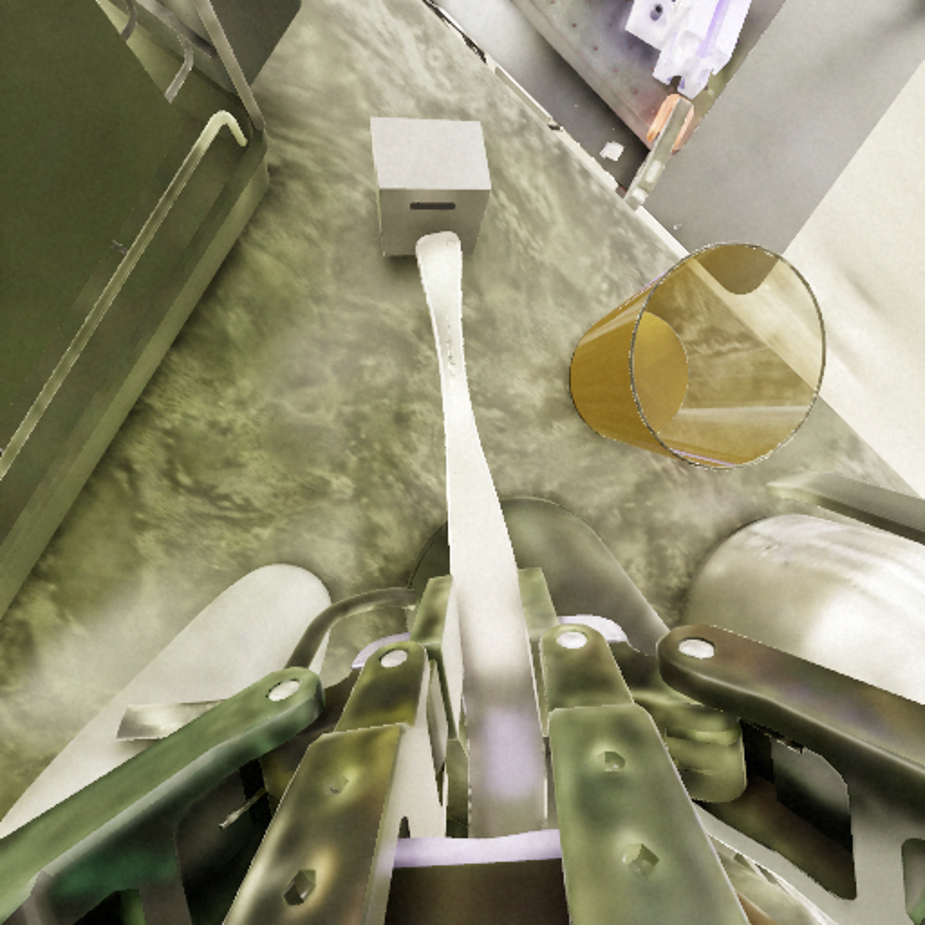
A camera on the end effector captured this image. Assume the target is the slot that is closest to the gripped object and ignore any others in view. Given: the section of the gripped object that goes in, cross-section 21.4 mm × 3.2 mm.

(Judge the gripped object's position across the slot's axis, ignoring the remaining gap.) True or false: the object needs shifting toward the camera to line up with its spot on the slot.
True

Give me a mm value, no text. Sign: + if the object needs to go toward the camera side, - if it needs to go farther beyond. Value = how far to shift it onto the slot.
2.6

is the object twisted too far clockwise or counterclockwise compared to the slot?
counterclockwise

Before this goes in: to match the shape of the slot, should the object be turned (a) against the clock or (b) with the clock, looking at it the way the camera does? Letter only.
b

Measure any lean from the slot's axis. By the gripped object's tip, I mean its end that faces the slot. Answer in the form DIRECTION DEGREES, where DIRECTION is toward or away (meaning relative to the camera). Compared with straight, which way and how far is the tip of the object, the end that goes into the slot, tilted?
away 20

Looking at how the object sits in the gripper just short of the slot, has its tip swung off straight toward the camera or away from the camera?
Its tip has swung 20° away from the camera.
